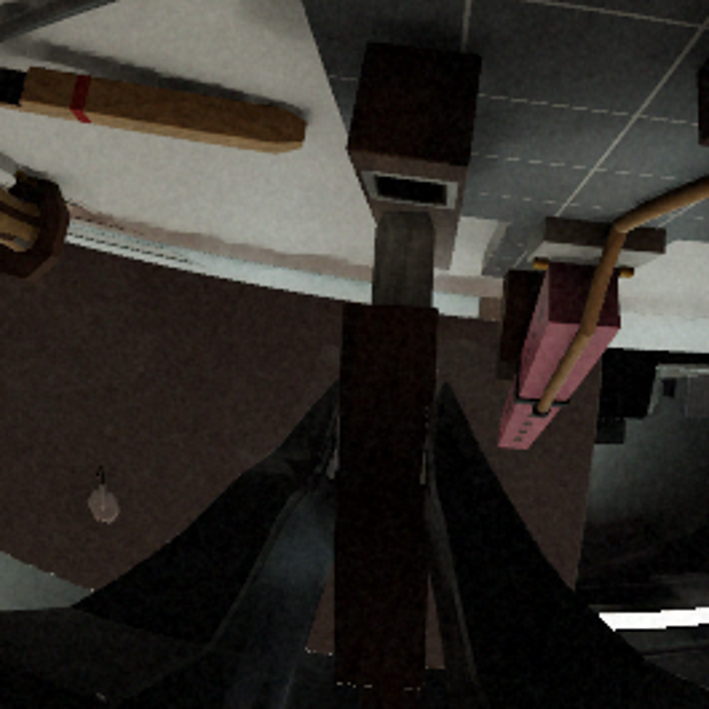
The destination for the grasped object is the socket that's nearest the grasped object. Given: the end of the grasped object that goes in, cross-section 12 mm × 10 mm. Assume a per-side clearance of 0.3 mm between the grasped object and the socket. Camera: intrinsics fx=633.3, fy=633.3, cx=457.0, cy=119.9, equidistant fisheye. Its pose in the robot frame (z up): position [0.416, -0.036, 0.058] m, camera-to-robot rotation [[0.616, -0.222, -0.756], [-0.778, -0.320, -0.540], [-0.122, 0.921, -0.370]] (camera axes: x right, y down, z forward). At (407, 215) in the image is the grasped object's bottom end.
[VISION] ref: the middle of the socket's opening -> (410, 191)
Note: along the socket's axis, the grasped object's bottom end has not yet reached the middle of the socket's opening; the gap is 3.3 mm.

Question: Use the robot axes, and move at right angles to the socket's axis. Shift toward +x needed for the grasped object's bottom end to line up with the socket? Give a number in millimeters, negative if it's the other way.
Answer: 3.9

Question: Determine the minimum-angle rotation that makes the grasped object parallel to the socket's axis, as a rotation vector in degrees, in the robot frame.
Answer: [-6, 0, 0]

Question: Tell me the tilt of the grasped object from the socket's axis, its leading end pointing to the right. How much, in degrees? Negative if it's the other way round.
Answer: -5

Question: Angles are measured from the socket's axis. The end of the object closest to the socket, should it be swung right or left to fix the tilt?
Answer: It should be swung right.

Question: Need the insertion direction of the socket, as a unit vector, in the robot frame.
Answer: [0.00, 0.00, -1.00]

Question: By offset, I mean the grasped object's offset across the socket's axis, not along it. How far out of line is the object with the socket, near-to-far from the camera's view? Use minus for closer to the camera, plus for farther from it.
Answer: +4.7 mm

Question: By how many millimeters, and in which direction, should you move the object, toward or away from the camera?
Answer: 4.7 mm toward the camera

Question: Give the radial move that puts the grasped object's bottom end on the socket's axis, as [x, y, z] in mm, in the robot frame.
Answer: [3.9, 2.6, 0.0]
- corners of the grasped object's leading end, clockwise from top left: (381, 209), (432, 211), (432, 221), (385, 219)
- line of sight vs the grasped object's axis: 80°
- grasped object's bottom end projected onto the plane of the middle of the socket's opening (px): (410, 198)
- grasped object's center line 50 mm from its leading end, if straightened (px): (368, 498)
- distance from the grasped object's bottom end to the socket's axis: 4.7 mm
